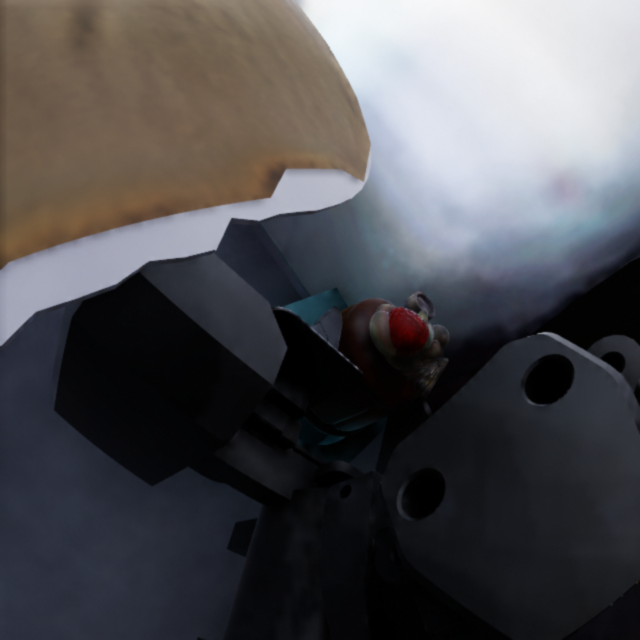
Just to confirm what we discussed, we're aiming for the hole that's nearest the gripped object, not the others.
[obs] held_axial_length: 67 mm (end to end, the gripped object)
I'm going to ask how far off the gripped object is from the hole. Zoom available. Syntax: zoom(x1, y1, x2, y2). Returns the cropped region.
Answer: zoom(160, 200, 490, 530)
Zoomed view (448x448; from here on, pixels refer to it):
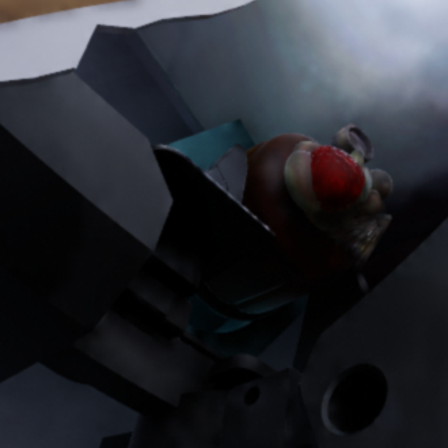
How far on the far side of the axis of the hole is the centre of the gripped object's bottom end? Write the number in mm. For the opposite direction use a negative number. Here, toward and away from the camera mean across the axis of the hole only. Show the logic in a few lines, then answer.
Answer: Leading end at (234, 243), hole at (214, 250)
Gap along the axis ≈ 4.3 mm
Pushed straight in, it lands at (227, 246)
Its miss has a component of 13.4 px away from the camera
Scale that way ≈ 1.92 px/mm
Offset = 13.4 / 1.92 = 7.0 mm
=> 7.0
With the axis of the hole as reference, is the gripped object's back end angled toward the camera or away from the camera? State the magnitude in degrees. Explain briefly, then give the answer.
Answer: Leading end at (234, 243)
50 mm back along its center line: (334, 195)
If it were straight, that would be at (328, 197)
The difference has a component of 6.3 px away from the camera
At about 1.73 px/mm, that's 6.3 / 1.73 = 3.6 mm
Its back end leans asin(3.6 / 50) = 4° that way, so its leading end points toward the camera
=> 4 deg away
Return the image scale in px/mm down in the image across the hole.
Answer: 2.5
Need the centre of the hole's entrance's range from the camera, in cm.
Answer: 17.3 cm
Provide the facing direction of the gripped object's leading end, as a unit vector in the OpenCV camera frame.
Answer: [-0.63, 0.43, 0.65]
